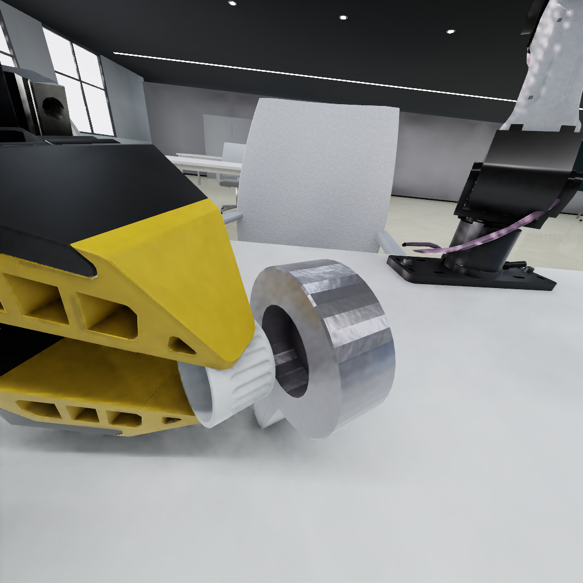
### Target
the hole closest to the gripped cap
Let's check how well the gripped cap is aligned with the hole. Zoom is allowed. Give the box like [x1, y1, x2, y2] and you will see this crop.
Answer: [100, 260, 320, 480]
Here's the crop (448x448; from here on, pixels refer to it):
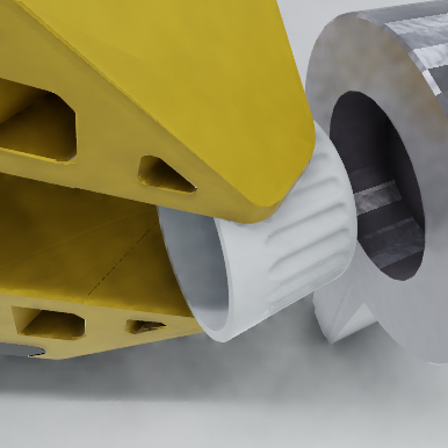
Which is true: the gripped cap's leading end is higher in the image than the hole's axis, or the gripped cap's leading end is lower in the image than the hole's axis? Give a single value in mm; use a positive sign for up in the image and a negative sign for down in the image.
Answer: +2
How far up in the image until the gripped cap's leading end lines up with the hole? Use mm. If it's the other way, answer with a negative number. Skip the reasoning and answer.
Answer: -2
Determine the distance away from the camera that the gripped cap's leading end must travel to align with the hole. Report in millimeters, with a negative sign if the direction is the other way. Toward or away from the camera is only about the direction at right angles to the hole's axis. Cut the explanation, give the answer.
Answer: -8
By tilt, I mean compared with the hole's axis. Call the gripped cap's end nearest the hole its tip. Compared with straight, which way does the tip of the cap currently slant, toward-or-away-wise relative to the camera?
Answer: Away from the camera
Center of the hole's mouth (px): (370, 183)
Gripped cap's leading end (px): (308, 189)
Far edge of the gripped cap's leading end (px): (274, 202)
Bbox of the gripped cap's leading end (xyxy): [266, 104, 362, 275]
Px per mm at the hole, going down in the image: 6.4
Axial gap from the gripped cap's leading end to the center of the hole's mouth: 8 mm
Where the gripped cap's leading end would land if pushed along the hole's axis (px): (348, 176)
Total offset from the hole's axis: 8 mm
